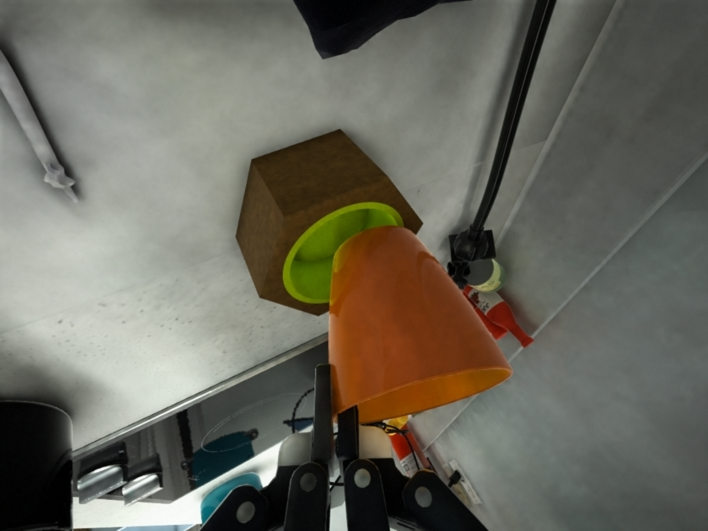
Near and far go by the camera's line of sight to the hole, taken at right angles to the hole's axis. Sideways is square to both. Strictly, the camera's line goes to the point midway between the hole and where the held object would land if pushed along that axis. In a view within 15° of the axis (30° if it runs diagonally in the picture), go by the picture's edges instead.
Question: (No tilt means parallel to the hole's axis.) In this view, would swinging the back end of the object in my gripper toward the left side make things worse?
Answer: Yes
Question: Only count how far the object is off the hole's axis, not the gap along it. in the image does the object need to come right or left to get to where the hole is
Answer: left
